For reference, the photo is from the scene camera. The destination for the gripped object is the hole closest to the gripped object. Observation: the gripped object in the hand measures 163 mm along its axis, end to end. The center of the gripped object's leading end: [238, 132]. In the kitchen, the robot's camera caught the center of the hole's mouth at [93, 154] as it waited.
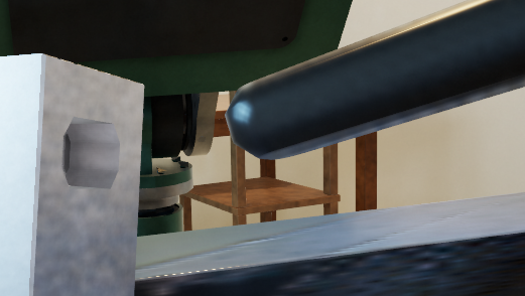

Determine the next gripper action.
Swing the gripped object's rear end 20 deg down in the image, pivoting on its leading end. Move the gripped object 0.43 cm down in the image and 0.35 cm towards the camera. Then push it straight in.

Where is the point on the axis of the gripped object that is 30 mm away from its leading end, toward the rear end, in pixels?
[464, 55]

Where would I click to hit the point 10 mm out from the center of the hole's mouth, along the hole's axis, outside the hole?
[144, 156]

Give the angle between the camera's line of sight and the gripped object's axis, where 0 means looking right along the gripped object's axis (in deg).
72 deg

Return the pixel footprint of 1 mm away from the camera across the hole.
2.9

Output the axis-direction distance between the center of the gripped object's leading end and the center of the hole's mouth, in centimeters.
2.42 cm

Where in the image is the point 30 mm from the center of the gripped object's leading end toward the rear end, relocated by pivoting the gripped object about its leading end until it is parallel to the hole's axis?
[479, 134]

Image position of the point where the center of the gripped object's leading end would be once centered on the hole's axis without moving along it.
[230, 159]

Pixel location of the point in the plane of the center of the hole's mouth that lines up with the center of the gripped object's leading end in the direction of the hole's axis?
[103, 130]
